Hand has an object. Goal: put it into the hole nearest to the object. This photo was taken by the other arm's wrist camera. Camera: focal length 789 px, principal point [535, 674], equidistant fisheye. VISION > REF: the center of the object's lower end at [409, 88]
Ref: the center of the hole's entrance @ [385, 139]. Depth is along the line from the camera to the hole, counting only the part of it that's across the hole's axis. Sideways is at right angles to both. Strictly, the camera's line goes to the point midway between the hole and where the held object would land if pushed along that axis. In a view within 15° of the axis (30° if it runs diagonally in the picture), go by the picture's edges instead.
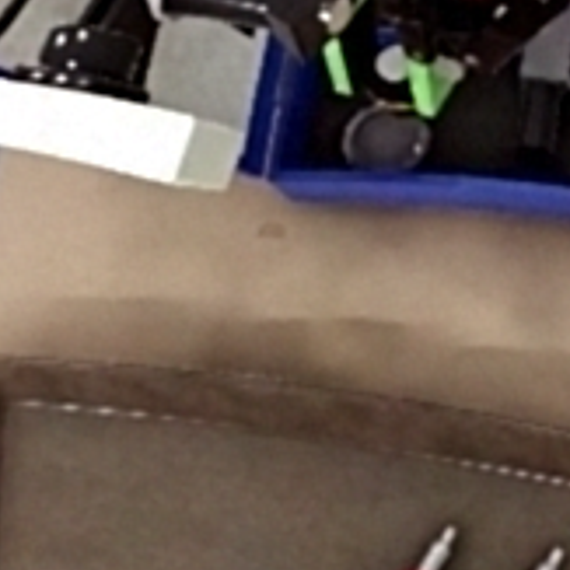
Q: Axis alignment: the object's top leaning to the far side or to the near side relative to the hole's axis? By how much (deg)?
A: 1° to the far side
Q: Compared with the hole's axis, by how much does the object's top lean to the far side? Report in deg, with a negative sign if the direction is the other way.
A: 1
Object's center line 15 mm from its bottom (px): [401, 72]
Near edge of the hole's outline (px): [399, 167]
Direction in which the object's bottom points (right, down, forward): [0.03, -0.30, 0.95]
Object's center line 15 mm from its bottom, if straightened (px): [402, 73]
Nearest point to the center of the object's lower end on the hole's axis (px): [365, 104]
